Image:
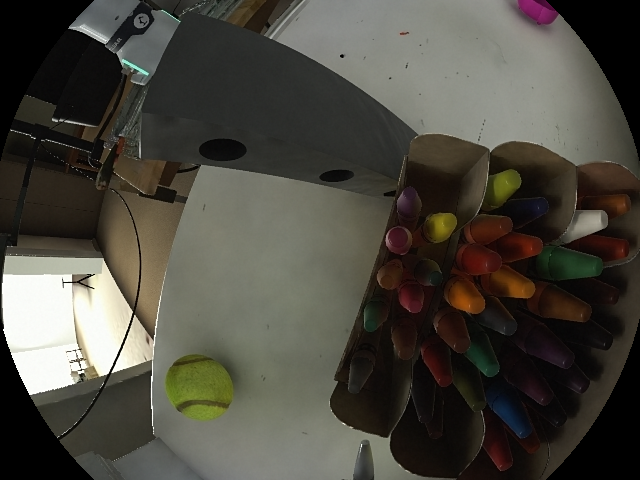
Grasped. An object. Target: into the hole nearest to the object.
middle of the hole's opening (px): [336, 176]
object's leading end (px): [365, 441]
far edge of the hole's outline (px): [337, 181]
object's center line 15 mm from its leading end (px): [364, 463]
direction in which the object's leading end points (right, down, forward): [-0.07, -0.99, 0.09]
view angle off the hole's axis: 69.8°
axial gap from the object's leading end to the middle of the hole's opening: 100.2 mm
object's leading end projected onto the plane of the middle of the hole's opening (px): [349, 164]
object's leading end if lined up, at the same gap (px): [353, 427]
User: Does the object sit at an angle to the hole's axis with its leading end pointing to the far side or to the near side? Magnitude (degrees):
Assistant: far side, 0.4°
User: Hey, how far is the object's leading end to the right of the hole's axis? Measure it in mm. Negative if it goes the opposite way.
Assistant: 4.8
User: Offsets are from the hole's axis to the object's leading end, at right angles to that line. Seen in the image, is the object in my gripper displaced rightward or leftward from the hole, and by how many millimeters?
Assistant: Rightward, 4.8 mm
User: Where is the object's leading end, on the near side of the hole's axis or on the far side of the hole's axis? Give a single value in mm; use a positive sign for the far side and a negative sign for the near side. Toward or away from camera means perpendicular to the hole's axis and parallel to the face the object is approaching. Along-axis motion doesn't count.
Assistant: -9.2
